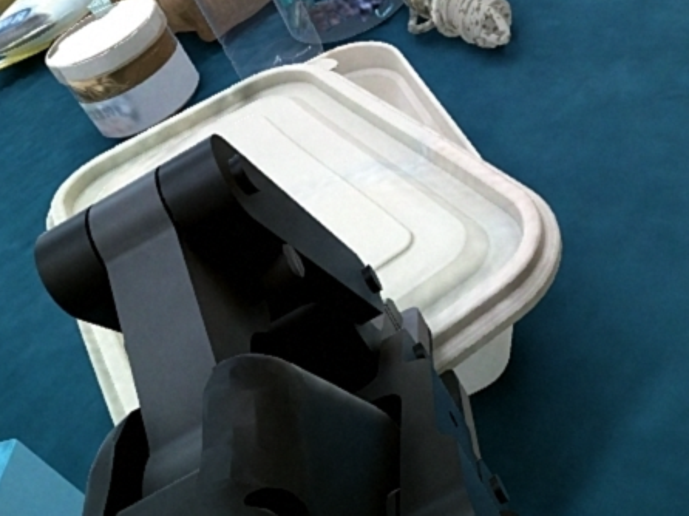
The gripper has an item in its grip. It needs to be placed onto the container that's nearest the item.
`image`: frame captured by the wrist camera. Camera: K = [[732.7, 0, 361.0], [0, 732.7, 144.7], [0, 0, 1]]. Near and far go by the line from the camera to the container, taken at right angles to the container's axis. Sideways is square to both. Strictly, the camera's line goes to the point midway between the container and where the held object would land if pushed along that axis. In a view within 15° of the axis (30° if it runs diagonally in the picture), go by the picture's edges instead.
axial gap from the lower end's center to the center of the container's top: 15.3 mm
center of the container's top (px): (294, 192)
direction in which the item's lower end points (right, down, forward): [0.27, 0.80, 0.54]
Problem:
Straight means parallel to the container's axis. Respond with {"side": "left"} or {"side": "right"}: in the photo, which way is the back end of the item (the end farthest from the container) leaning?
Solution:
{"side": "right"}
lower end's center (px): (269, 217)
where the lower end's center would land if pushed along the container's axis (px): (288, 247)
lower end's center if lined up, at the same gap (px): (276, 163)
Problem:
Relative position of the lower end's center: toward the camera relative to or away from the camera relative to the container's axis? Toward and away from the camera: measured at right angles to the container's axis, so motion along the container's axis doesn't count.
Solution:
toward
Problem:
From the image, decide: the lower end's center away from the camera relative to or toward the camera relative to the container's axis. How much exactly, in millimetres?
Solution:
toward, 27.1 mm
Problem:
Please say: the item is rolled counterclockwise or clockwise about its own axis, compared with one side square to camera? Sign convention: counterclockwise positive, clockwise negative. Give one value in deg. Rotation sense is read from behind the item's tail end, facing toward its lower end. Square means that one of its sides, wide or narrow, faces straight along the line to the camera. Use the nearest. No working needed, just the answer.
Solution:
9.0
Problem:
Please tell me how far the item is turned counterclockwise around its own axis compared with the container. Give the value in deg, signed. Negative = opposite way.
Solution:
14.8
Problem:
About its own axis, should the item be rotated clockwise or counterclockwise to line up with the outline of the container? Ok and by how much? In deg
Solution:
clockwise, 14.8°
